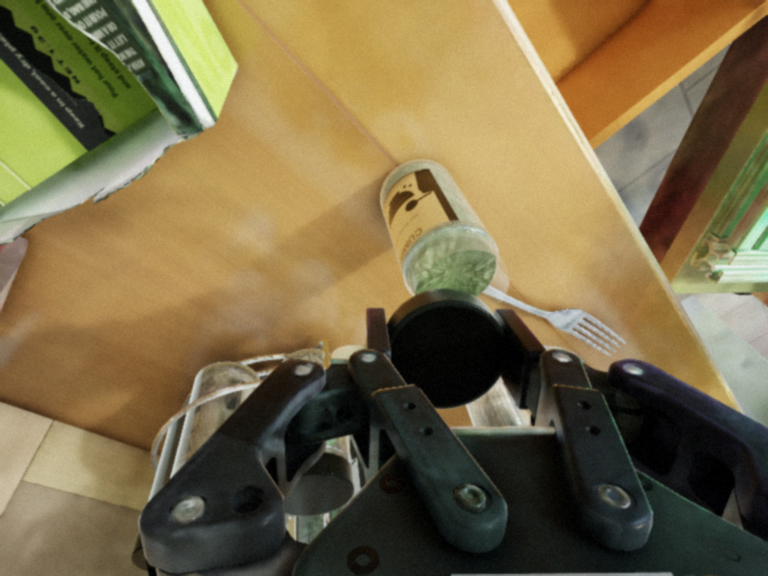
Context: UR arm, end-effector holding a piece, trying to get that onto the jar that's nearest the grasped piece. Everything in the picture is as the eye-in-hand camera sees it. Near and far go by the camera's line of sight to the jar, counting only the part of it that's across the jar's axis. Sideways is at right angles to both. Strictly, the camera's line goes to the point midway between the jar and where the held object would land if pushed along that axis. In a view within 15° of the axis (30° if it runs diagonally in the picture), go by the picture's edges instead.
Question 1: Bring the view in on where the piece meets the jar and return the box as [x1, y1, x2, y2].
[270, 210, 520, 460]
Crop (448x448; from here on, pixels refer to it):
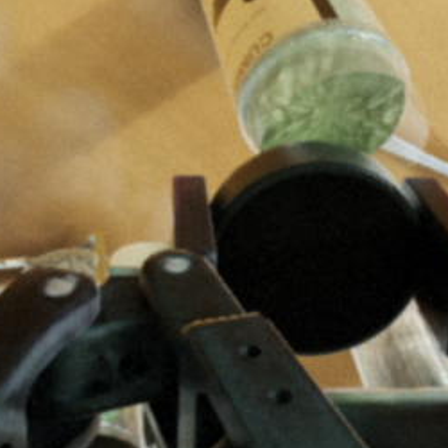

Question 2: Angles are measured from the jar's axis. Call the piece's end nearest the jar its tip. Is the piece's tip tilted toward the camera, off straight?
No.

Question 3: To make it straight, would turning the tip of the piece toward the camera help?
Yes

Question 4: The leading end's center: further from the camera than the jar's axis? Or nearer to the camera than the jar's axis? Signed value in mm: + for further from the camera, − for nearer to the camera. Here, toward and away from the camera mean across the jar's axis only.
5

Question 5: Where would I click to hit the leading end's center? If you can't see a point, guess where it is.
(306, 236)

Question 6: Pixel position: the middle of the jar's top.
(330, 114)

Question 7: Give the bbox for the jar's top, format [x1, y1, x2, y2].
[254, 47, 405, 173]

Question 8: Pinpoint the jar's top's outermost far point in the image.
(349, 166)

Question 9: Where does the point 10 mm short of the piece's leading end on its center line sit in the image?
(314, 260)

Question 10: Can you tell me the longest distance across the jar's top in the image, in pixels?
155

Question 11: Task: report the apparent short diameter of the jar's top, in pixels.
117

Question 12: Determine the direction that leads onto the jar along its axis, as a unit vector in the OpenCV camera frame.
[-0.15, -0.61, 0.78]

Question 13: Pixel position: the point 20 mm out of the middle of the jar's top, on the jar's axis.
(355, 167)

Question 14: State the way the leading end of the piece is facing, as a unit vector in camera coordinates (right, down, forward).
[-0.04, -0.36, 0.93]

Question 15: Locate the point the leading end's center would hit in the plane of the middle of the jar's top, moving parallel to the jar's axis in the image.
(276, 153)

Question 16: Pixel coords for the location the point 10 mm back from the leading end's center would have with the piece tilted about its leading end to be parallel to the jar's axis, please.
(318, 271)

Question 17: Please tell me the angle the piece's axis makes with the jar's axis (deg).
18
